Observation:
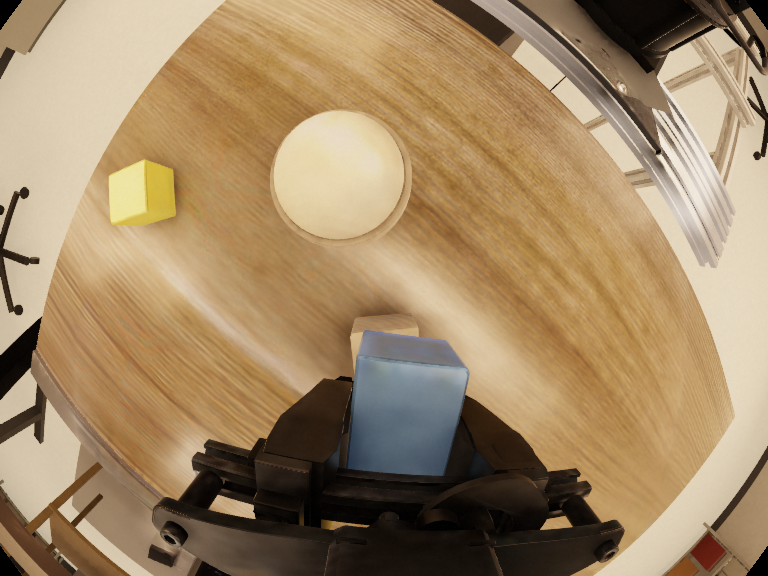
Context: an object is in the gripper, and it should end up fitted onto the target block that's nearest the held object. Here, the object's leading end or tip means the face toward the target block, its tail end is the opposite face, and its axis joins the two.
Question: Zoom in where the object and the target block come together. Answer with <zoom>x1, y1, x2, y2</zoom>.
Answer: <zoom>260, 270, 560, 570</zoom>
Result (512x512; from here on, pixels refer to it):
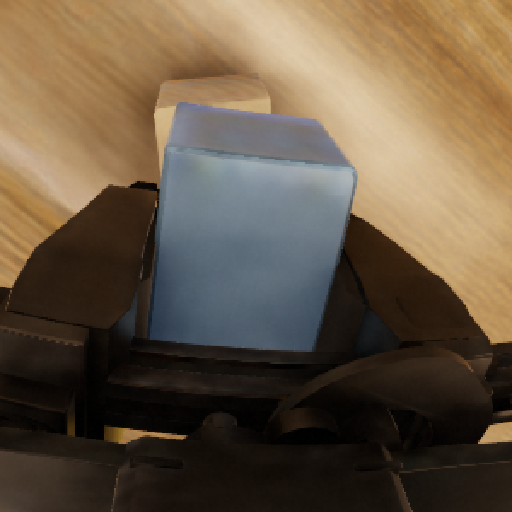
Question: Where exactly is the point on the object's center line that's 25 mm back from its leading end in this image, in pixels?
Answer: [235, 307]
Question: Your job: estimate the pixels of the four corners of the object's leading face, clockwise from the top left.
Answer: [176, 101], [324, 118], [275, 353], [149, 341]
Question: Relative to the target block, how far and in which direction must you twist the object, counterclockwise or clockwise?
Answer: Twist it 11° counterclockwise.
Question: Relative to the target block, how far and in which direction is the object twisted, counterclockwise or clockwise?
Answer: It's twisted 11° clockwise.
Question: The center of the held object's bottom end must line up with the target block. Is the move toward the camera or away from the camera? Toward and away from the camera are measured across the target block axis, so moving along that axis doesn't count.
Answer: Away
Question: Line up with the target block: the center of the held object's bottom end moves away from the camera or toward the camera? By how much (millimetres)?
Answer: Away, 5.1 mm
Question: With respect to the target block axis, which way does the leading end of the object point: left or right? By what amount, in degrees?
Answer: Right, 1°
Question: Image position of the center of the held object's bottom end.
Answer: [230, 243]
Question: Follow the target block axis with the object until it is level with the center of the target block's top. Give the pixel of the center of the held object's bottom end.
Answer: [225, 193]
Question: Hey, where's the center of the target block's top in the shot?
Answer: [219, 211]
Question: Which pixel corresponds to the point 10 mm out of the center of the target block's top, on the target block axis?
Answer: [221, 229]
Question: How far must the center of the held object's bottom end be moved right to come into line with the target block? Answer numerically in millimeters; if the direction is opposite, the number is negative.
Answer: -1.9
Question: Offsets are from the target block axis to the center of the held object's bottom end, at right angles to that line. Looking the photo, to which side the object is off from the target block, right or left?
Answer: Right
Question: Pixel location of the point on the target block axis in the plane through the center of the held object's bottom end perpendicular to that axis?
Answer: [223, 263]
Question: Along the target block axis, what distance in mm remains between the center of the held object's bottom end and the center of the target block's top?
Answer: 26.2 mm
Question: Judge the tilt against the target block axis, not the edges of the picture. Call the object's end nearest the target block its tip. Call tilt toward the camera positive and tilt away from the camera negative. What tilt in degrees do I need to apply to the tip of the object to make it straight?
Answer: +2°
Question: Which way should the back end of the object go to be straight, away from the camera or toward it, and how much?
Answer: Away from the camera, 2 degrees.
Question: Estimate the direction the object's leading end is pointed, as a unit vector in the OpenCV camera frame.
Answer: [0.00, -0.09, 1.00]
